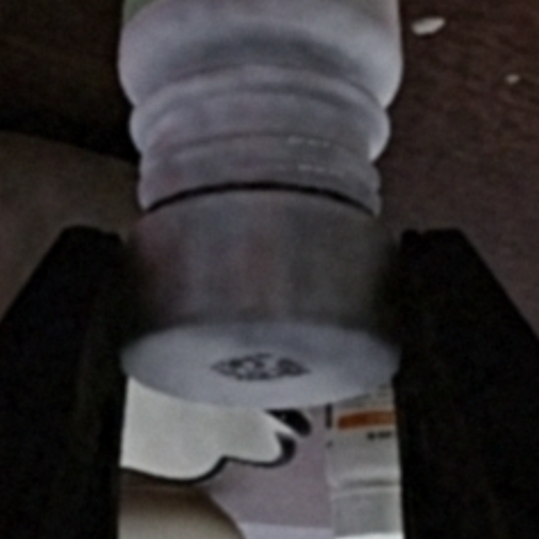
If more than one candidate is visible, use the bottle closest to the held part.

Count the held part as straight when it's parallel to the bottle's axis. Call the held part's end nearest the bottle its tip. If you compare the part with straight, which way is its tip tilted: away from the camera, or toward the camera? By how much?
Away from the camera, 5.1 degrees
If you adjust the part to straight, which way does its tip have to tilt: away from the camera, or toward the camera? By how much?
Toward the camera, 5.1 degrees
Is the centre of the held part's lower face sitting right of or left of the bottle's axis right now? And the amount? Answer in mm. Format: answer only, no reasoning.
0 mm
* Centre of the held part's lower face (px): [260, 253]
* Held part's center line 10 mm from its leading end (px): [260, 351]
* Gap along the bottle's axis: 2 mm
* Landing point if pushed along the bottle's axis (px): [260, 234]
